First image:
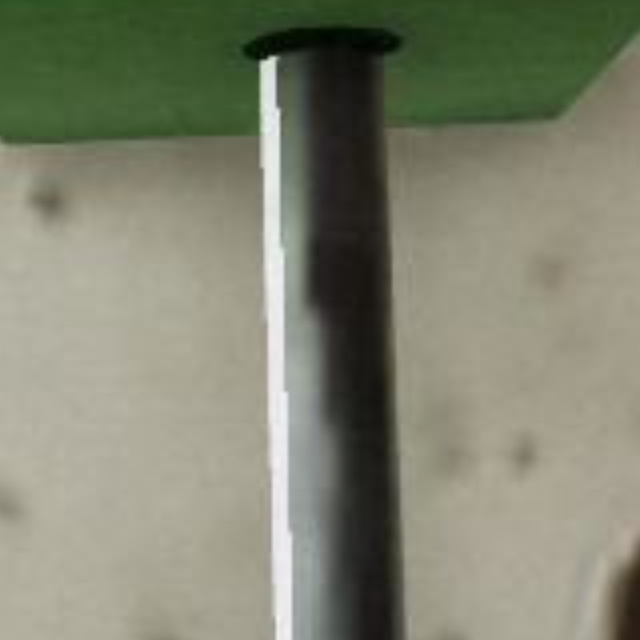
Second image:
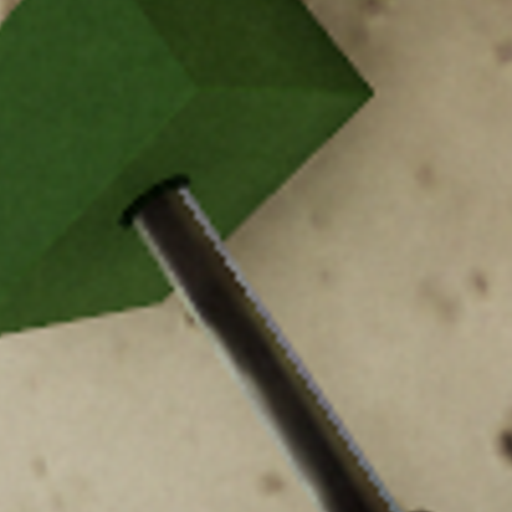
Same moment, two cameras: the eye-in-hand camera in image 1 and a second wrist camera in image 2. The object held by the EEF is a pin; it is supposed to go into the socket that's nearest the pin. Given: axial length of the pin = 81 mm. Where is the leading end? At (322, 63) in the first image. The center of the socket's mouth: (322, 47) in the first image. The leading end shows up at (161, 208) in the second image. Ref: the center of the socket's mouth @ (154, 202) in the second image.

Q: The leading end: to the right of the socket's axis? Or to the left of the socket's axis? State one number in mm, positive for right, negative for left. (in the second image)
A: 0
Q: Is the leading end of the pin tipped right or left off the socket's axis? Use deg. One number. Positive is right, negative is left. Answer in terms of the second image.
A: 1
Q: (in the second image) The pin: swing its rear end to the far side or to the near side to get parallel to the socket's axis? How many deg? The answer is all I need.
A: 1° to the near side
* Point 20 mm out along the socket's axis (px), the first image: (335, 323)
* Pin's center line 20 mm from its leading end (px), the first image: (331, 339)
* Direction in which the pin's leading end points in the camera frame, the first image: [-0.03, -0.99, 0.13]
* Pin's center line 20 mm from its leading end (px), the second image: (239, 327)
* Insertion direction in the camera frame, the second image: [-0.55, -0.72, 0.42]
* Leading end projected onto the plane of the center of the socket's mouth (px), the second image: (156, 201)
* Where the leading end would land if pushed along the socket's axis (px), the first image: (321, 49)
